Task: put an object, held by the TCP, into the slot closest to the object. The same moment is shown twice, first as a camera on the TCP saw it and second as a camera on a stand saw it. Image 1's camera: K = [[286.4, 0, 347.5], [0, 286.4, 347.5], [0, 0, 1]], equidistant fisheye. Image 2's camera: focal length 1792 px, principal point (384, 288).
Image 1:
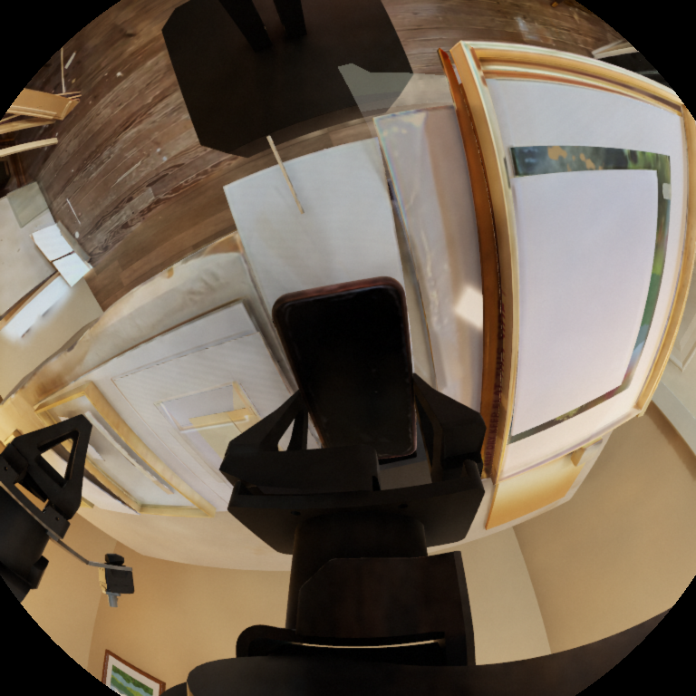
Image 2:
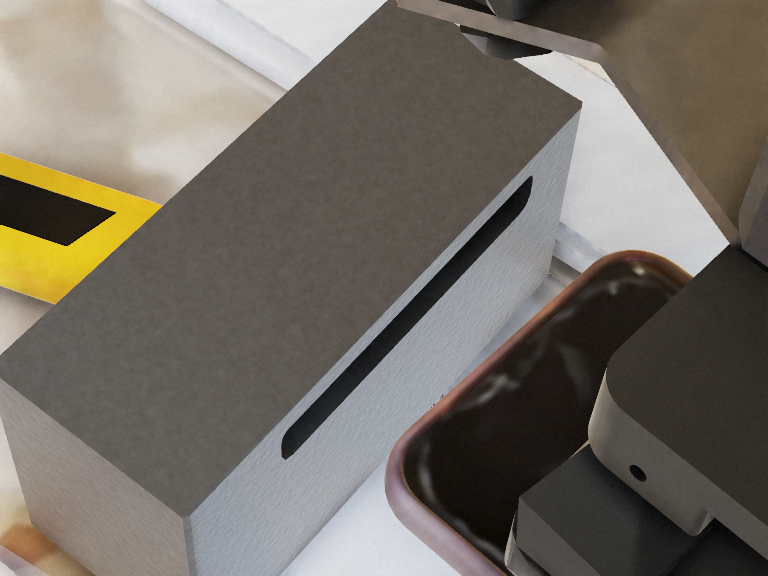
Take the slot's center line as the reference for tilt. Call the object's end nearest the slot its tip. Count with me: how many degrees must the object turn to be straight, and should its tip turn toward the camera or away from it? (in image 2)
2 degrees, toward the camera.

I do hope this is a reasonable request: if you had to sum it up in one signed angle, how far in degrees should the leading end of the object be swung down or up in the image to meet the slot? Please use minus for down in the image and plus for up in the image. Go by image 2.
-4°

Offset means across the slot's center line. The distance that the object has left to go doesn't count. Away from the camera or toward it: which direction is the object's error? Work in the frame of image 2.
Toward the camera.

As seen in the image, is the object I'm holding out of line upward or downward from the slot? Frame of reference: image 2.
upward

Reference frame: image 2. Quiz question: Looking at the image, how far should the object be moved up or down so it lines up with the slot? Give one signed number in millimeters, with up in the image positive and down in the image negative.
-2.9 mm
